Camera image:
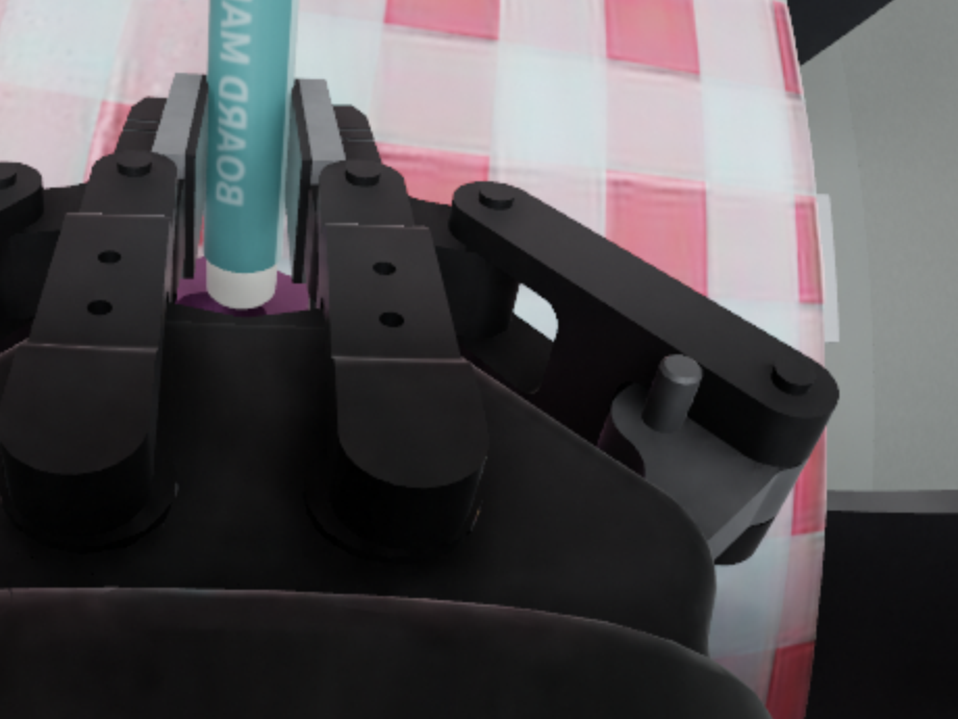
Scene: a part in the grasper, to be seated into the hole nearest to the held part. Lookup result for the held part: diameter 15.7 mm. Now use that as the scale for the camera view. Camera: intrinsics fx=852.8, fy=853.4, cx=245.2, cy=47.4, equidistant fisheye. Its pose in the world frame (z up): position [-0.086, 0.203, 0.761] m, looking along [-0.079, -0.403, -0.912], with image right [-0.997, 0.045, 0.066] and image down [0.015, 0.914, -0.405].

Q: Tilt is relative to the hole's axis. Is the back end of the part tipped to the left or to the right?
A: left
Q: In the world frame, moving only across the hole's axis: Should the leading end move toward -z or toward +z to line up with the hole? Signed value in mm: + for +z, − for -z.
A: +2.3
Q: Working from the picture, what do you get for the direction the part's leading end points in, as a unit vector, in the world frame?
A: [0.03, 0.73, -0.69]
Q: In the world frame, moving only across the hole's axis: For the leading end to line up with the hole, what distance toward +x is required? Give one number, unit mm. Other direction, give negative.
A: +3.6
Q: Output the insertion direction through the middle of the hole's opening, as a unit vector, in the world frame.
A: [0.13, 0.86, -0.49]
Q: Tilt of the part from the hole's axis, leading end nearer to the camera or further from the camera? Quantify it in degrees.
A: 14° further
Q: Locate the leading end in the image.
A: [240, 291]
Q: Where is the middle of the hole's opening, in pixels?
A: [221, 309]
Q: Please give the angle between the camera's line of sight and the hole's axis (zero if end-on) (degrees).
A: 67
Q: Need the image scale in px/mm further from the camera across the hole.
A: 1.9
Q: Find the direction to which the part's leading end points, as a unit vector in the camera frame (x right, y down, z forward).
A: [-0.04, 0.94, 0.33]
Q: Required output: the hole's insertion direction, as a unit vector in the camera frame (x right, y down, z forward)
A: [-0.12, 0.99, 0.09]
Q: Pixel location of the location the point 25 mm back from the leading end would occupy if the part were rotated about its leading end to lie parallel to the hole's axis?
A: [256, 174]
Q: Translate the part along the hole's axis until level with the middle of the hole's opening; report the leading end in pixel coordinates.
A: [238, 306]
